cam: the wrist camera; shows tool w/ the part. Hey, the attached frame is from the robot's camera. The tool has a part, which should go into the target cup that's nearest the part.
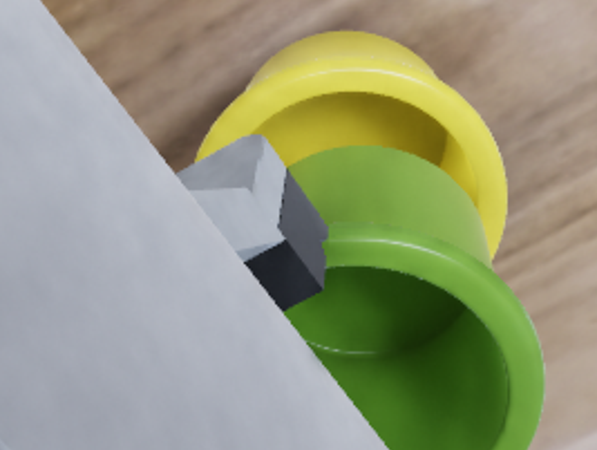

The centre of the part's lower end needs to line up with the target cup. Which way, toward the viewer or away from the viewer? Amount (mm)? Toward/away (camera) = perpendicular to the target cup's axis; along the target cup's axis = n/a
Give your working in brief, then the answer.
Leading end at (364, 253), target cup at (350, 212)
Gap along the axis ≈ 17.0 mm
Pushed straight in, it lands at (360, 205)
Its miss has a component of 5.9 px toward the viewer
Scale that way ≈ 5.22 px/mm
Offset = 5.9 / 5.22 = 1.1 mm
So: 1.1 mm away

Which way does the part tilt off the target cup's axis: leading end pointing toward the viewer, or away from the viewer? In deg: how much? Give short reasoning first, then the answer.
If it were straight, the part would be seen about 29° from end-on
It's seen about 32° from end-on
Its back end leans 32 - 29 = 3° away from the viewer, so its leading end points toward the viewer
So: 3° toward
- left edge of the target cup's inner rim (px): (219, 223)
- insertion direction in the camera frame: [-0.12, -0.36, 0.93]
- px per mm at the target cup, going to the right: 5.8
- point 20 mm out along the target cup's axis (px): (354, 270)
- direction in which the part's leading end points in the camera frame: [-0.05, -0.41, 0.91]
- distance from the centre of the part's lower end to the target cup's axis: 2.1 mm
